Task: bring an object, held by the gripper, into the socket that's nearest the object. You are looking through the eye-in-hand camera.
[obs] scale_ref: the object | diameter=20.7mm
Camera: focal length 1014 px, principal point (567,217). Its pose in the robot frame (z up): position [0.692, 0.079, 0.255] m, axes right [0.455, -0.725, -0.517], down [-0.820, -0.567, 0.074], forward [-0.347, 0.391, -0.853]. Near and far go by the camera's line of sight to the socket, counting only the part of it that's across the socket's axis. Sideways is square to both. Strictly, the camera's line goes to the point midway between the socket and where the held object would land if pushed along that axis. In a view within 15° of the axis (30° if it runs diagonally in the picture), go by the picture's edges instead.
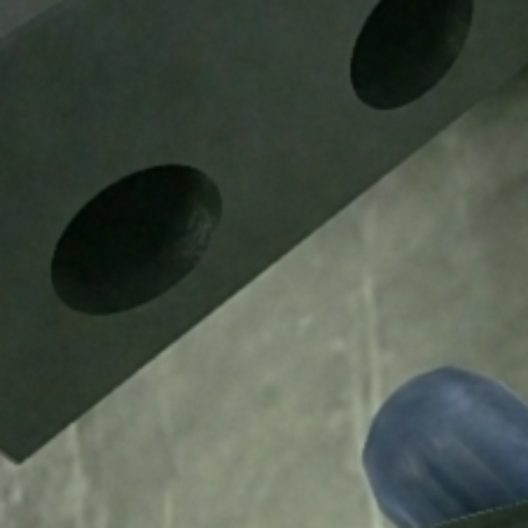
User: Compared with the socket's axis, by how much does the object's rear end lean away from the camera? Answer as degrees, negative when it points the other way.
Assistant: +1
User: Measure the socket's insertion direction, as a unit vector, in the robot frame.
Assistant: [0.00, 1.00, 0.00]
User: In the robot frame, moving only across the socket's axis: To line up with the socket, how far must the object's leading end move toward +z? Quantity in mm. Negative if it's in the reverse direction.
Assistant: +15.1
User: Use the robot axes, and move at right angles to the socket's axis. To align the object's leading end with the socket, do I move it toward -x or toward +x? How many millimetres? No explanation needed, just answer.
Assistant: +x, 2.1 mm
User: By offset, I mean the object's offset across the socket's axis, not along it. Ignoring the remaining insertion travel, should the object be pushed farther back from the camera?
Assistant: No.
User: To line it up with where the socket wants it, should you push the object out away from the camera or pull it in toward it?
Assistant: Pull in
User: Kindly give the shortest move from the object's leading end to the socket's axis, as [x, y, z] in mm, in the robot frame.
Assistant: [2.1, 0.0, 15.1]
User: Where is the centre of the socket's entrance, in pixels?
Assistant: (141,241)
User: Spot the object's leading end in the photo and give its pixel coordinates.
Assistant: (401,406)
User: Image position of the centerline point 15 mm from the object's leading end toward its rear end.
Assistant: (487,488)
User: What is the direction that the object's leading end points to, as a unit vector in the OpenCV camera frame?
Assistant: [-0.73, -0.57, 0.38]
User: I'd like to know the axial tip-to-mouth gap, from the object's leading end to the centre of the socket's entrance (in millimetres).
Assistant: 34.7 mm
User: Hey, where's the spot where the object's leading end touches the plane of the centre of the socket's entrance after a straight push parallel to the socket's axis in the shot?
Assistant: (233,243)
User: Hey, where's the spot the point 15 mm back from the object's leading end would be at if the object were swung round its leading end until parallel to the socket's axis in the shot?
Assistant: (486,488)
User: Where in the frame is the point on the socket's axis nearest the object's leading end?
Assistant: (319,423)
